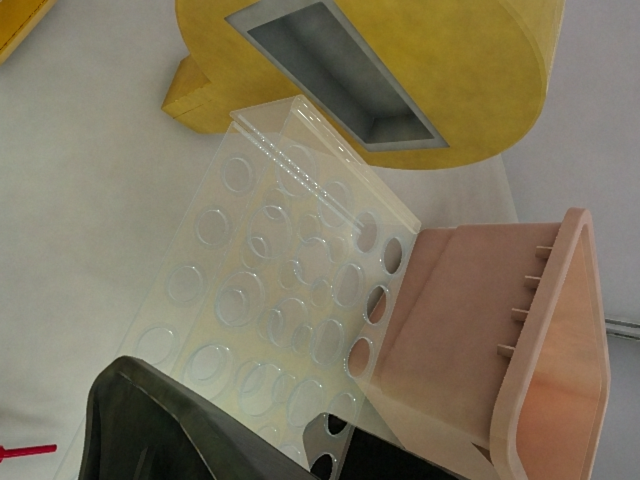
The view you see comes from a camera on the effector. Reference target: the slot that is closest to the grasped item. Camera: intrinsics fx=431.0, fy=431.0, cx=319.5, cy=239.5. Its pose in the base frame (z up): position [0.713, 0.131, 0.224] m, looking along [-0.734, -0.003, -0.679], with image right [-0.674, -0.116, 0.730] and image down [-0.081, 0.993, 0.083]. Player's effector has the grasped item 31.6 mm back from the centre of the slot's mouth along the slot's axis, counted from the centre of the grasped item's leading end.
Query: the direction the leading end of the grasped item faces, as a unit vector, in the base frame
[-0.37, -0.93, -0.01]
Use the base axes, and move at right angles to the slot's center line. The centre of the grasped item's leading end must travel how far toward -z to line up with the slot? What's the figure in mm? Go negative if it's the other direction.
3
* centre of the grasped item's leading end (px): (334, 171)
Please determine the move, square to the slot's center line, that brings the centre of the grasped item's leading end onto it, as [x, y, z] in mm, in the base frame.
[2.6, -0.7, -2.9]
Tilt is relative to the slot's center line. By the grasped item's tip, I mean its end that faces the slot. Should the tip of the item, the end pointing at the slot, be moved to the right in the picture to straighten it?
No
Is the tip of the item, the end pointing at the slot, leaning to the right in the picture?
Yes
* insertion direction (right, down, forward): [0.29, -0.93, 0.20]
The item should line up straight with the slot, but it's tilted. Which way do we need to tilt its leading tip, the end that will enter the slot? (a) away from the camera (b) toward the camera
b
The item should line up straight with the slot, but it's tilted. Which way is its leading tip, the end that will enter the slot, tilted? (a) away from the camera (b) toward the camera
a
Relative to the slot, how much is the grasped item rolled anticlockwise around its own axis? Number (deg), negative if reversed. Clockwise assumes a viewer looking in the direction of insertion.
1
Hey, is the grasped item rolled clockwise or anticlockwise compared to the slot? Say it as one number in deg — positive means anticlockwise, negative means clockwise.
1
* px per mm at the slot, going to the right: 2.8
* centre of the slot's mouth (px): (349, 89)
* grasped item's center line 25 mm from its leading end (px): (309, 235)
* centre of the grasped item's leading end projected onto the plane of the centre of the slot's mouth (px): (359, 93)
